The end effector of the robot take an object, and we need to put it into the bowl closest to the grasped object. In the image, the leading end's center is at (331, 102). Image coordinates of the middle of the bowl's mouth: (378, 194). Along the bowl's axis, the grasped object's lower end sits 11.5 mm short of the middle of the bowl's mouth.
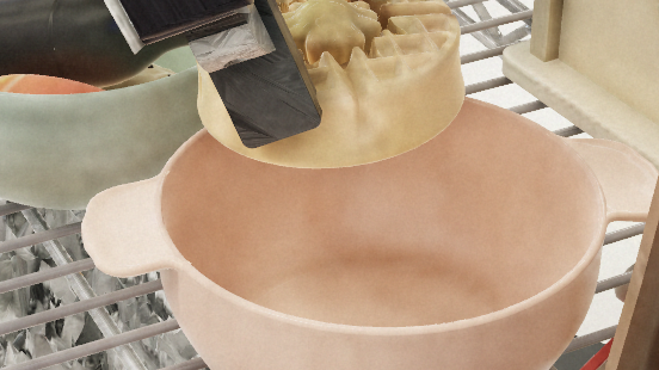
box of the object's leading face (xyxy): [201, 41, 461, 172]
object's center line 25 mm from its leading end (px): (325, 20)
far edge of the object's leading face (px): (334, 41)
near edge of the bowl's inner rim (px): (379, 326)
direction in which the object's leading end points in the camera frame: [0.08, 0.84, 0.54]
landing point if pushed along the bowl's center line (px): (331, 139)
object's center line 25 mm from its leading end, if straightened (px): (332, 20)
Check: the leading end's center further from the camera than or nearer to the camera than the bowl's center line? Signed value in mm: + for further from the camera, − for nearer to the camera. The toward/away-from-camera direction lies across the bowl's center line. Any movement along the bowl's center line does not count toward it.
28.1
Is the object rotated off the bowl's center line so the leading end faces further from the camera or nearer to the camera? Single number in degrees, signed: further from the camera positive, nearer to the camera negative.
0
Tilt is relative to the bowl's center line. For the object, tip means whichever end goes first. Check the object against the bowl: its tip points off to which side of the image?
Right
